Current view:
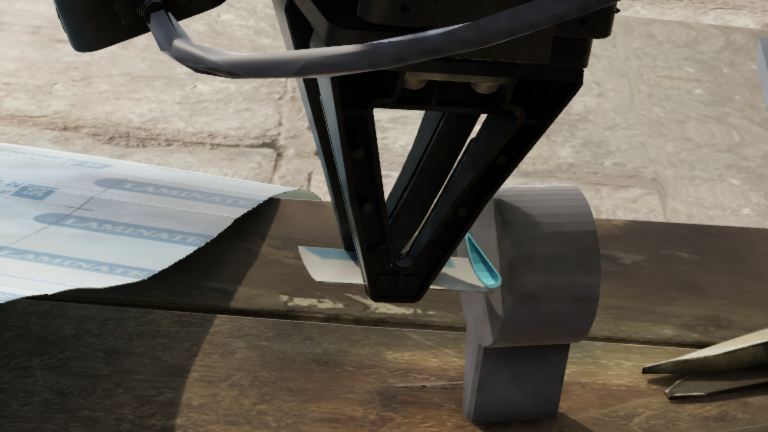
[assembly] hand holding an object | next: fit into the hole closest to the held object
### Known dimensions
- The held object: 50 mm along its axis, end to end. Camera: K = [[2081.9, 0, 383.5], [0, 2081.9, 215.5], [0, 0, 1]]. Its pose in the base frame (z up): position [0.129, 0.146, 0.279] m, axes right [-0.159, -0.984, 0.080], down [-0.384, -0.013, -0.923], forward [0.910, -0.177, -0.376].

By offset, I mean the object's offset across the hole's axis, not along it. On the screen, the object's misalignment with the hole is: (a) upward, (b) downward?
(b) downward

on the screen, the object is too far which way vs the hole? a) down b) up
a

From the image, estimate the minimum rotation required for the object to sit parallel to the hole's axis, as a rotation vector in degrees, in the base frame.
[-6, -1, 0]

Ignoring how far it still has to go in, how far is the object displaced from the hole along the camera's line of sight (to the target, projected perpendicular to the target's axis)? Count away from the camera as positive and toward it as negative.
-7.2 mm

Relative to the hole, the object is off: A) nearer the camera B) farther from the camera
A

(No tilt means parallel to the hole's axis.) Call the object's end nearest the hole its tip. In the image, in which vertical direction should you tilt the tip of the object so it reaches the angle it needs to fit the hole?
Up

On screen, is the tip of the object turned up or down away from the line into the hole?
down

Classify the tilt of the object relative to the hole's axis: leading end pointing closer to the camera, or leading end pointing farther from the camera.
farther

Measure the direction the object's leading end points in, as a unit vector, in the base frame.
[0.11, -0.99, -0.11]

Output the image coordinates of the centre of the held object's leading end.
(479, 277)

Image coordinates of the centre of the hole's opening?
(481, 267)

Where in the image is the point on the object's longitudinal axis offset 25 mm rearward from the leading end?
(394, 272)

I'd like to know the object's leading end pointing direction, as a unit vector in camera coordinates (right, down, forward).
[0.94, 0.07, 0.32]

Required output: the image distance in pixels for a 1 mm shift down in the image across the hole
3.6

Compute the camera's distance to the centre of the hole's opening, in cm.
58.6 cm

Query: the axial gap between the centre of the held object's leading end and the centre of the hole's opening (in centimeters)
0.32

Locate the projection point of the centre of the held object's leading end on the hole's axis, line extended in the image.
(470, 267)
